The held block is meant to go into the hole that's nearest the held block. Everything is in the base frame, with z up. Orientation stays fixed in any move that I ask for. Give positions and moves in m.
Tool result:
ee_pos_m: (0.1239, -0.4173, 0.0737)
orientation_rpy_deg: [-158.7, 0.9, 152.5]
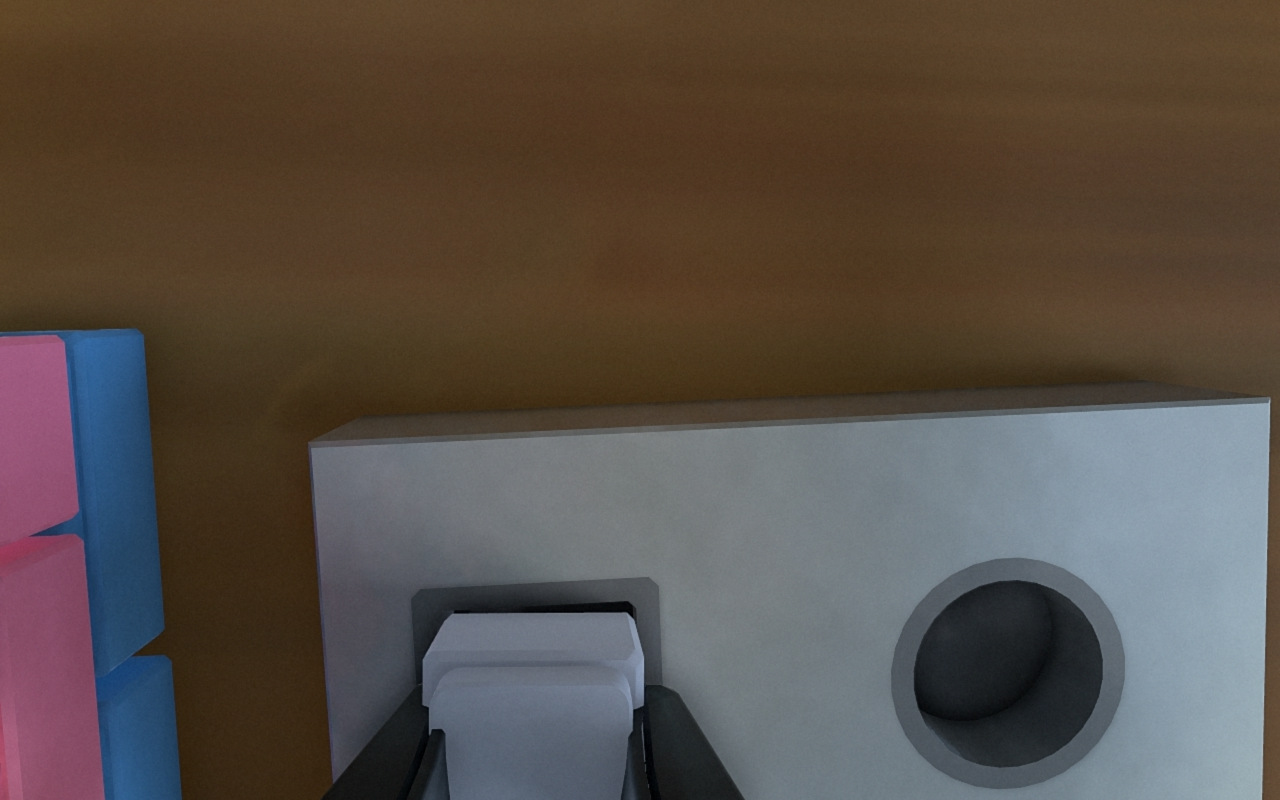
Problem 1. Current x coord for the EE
0.1239
